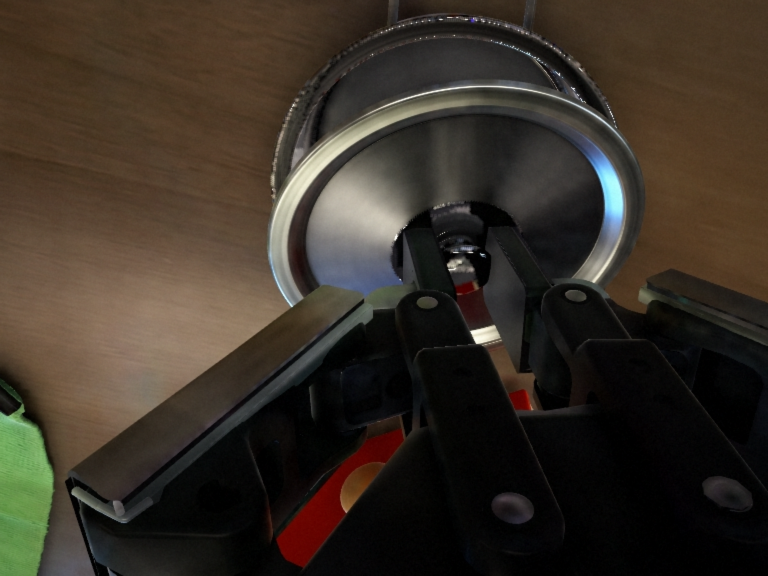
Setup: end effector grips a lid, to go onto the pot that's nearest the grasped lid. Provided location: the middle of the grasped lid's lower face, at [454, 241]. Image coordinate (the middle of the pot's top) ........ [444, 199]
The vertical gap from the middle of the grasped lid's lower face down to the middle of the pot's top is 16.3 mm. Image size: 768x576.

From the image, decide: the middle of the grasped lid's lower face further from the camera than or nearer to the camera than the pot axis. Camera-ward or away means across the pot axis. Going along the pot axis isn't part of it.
further

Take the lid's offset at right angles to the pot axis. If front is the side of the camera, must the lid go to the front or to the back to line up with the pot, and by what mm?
To the front, 4 mm.

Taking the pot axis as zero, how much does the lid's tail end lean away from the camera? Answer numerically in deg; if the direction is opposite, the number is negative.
12.9

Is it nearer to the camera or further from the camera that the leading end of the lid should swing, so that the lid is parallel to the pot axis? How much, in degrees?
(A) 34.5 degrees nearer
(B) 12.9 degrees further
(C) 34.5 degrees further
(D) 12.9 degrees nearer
B

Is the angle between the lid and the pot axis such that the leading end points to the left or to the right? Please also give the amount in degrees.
left, 5.4 degrees

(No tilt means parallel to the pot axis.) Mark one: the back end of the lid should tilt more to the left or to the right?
left

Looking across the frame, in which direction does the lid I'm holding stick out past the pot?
To the right.
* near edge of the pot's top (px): [428, 15]
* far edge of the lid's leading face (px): [458, 335]
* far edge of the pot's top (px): [455, 333]
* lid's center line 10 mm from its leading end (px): [460, 268]
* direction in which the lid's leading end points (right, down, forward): [-0.08, -0.74, 0.66]
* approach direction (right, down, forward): [0.04, -0.59, 0.81]
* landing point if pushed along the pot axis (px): [451, 211]
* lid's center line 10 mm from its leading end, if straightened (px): [456, 262]
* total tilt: 13.9 degrees
